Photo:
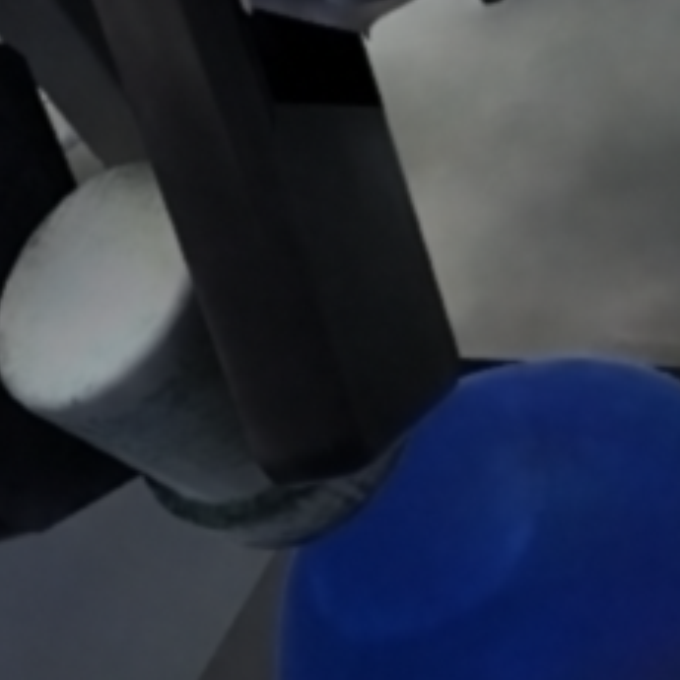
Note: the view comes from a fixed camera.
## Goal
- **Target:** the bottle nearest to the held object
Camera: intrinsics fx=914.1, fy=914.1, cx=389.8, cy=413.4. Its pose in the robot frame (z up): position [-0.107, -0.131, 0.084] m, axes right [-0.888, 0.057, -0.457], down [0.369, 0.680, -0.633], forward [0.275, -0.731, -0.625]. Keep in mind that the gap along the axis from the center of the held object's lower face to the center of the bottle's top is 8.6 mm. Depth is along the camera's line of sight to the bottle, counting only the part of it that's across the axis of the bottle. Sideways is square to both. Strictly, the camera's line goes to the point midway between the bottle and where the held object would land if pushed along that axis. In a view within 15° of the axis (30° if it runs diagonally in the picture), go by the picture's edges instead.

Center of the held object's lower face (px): [297, 412]
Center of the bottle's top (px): [432, 449]
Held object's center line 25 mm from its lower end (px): [87, 276]
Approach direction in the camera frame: [0.46, 0.63, 0.62]
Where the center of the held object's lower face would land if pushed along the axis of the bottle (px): [344, 469]
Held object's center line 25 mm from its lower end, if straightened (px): [117, 193]

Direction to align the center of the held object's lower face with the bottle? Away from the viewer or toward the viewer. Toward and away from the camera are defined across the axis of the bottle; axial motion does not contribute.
Toward

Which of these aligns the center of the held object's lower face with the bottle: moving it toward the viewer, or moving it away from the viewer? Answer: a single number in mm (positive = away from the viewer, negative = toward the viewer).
-5.4

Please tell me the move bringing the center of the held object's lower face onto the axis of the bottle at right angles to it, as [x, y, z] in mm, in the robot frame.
[-9.2, 2.0, 0.0]

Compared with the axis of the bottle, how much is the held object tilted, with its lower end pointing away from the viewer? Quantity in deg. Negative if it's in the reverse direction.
14.4

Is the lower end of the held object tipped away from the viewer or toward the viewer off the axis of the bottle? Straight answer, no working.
Away

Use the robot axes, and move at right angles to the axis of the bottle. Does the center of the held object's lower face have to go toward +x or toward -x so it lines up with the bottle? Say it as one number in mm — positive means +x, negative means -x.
-9.2

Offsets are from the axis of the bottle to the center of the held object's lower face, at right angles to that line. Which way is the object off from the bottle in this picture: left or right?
left

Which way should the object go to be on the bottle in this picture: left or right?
right
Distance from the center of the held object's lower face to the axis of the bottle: 9.4 mm
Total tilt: 18.2°
